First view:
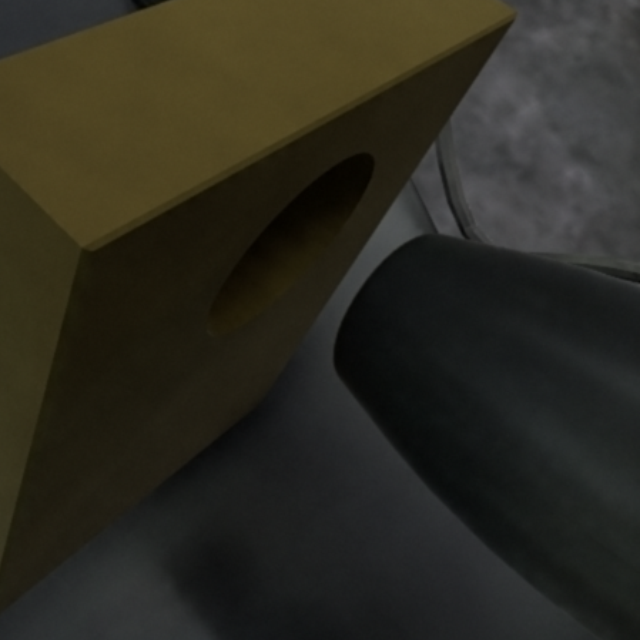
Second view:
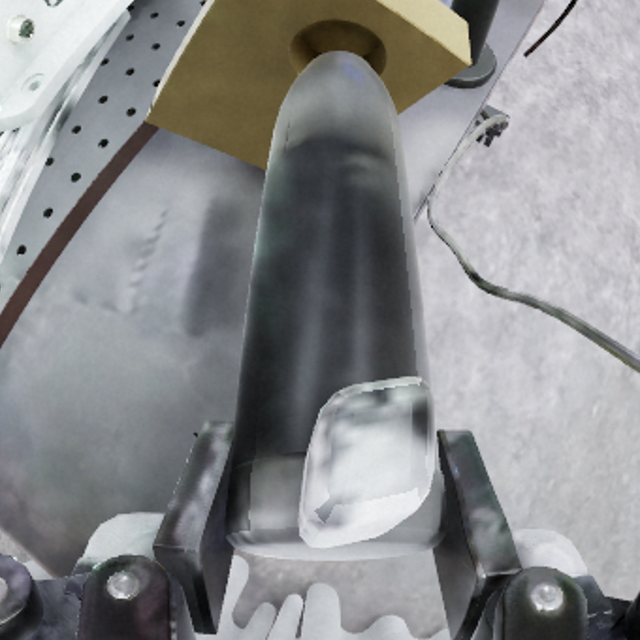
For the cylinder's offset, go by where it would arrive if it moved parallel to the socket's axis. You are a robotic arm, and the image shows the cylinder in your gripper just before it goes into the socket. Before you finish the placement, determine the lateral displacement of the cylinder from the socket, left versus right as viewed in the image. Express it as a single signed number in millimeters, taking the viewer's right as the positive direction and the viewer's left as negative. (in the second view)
+1.5 mm

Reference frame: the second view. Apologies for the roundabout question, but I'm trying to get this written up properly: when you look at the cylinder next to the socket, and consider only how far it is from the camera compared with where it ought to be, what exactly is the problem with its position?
It's too close to the camera

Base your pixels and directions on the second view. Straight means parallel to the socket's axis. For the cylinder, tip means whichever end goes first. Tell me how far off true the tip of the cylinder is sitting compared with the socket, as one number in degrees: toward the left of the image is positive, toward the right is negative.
3.3°

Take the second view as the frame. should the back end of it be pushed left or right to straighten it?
left

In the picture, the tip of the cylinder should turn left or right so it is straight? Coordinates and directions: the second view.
right

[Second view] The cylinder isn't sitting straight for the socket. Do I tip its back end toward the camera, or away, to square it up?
Away

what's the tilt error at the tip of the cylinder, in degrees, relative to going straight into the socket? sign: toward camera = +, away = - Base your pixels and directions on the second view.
-14.7°
